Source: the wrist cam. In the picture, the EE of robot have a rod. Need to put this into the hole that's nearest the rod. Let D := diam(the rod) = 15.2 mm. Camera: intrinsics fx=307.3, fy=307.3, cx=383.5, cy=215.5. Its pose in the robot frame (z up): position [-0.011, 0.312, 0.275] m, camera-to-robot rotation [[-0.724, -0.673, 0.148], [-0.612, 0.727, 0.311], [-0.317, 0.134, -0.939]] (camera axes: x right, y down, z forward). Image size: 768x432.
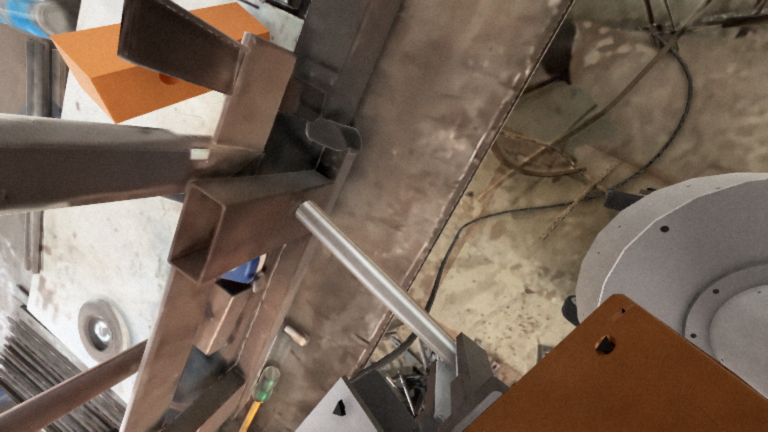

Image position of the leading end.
[304, 208]

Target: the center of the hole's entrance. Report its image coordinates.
[171, 74]

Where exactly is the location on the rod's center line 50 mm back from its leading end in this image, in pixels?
[354, 258]

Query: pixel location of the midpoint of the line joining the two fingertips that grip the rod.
[457, 358]

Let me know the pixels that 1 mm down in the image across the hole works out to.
1.4

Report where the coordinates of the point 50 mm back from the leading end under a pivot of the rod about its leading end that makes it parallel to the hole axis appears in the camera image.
[356, 260]

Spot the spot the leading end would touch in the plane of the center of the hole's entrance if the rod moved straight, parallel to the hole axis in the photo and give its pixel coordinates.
[174, 81]

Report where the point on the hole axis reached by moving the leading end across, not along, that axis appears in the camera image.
[304, 203]

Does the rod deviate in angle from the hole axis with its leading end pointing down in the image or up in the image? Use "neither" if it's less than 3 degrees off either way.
neither

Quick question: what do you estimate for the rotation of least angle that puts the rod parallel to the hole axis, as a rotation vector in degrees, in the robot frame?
[0, -10, -5]

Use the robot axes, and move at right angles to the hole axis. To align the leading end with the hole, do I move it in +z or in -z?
+z

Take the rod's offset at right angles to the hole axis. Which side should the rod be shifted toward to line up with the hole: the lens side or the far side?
the lens side

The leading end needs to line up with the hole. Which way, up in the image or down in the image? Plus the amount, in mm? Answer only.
Up, 2 mm

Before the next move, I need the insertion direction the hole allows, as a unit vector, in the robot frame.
[1.00, 0.00, 0.00]

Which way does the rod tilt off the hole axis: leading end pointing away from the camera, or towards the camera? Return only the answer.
Away

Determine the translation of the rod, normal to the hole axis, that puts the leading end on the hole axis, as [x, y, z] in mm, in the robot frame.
[0.0, -4.9, 4.1]

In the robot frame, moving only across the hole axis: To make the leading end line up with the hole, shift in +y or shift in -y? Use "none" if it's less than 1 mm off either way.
-y
